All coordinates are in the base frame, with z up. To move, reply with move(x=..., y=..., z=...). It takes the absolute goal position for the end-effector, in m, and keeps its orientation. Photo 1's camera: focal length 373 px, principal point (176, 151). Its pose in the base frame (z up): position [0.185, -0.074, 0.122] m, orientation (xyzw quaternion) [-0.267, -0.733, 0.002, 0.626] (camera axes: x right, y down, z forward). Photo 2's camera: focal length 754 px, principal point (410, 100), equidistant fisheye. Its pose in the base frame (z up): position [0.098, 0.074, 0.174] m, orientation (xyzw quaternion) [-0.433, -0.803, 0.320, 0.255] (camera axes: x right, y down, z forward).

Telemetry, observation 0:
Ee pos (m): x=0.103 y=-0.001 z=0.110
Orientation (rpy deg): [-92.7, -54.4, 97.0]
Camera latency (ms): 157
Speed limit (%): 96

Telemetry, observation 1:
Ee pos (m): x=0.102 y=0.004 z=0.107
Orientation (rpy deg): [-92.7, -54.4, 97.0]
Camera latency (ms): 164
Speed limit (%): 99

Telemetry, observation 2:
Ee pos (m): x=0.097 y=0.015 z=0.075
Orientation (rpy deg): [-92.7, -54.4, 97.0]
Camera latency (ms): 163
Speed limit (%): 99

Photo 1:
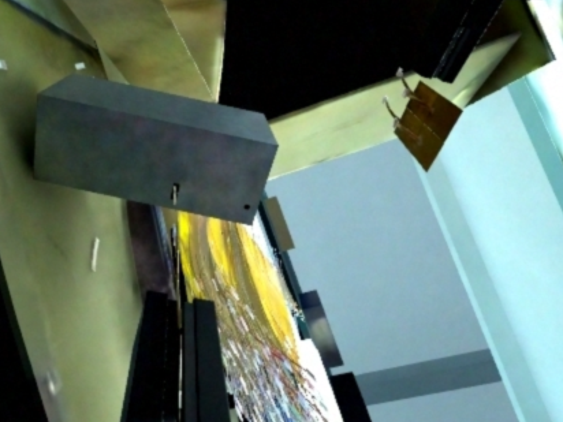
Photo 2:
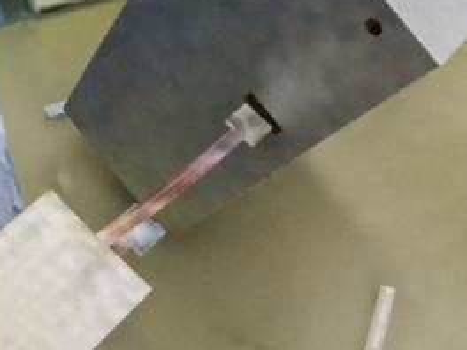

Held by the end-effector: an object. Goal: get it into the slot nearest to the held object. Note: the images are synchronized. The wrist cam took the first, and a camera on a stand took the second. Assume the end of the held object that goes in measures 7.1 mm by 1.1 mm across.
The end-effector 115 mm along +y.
move(x=0.097, y=0.130, z=0.075)
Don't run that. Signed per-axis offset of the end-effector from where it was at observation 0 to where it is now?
x=-0.006 y=0.016 z=-0.035
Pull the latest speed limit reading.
99%
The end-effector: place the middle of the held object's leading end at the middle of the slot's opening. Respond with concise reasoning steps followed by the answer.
Now at x=0.097 y=0.015 z=0.075
Move by x=-0.001 y=0.000 z=0.000
x: 0.097 - 0.001 = 0.096
y: 0.015 + 0.000 = 0.015
z: 0.075 + 0.000 = 0.075
=> move(x=0.096, y=0.015, z=0.075)
